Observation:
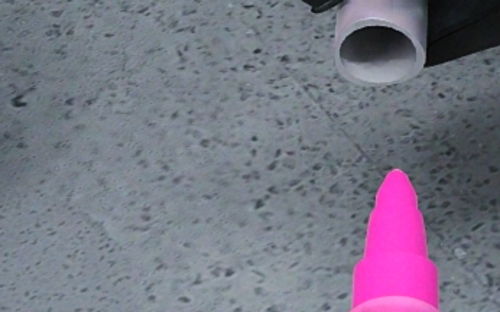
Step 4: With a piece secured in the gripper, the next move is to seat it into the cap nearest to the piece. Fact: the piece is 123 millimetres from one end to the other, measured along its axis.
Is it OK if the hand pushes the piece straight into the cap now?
Not yet. Tilt the piece's rear end 3° toward the viewer, pivoting on its leading end. Move the piece 3.7 mm to the left and 5.2 mm away from the viewer. Then push it straight in.
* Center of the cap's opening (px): [378, 54]
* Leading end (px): [396, 171]
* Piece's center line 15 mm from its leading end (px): [395, 260]
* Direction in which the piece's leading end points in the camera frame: [0.01, -0.89, 0.46]
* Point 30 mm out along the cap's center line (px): [369, 202]
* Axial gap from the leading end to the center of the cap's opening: 28.3 mm
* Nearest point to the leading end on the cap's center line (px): [370, 193]
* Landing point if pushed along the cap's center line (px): [402, 32]
